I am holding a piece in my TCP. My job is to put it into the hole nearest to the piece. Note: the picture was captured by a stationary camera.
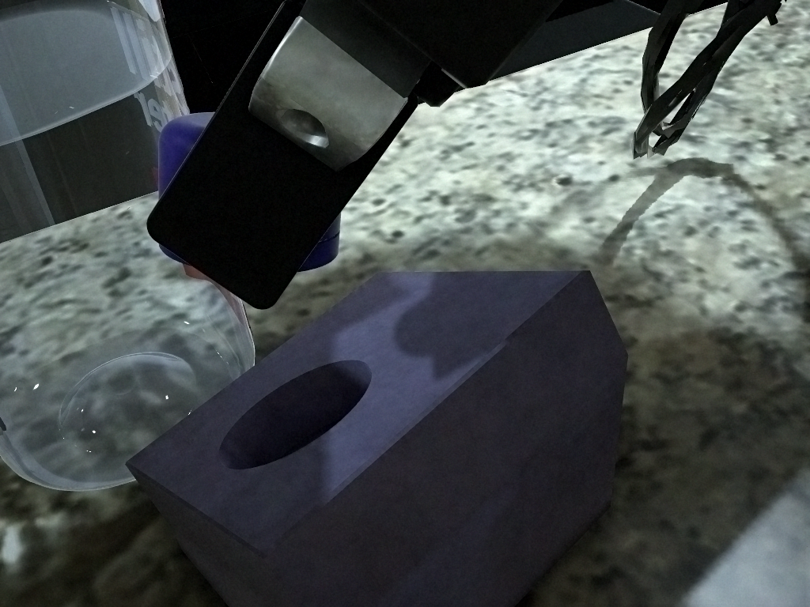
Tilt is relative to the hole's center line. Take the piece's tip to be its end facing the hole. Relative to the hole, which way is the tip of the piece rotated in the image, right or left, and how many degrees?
Left, 31 degrees
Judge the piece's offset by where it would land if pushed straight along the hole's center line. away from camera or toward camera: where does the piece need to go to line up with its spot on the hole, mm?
away from camera, 6.9 mm
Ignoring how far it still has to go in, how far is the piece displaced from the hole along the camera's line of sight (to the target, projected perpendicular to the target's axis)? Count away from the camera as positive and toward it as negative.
-6.9 mm
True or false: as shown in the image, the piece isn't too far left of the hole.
True
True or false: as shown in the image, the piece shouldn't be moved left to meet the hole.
False
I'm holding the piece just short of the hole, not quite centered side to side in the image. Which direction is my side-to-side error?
Rightward.
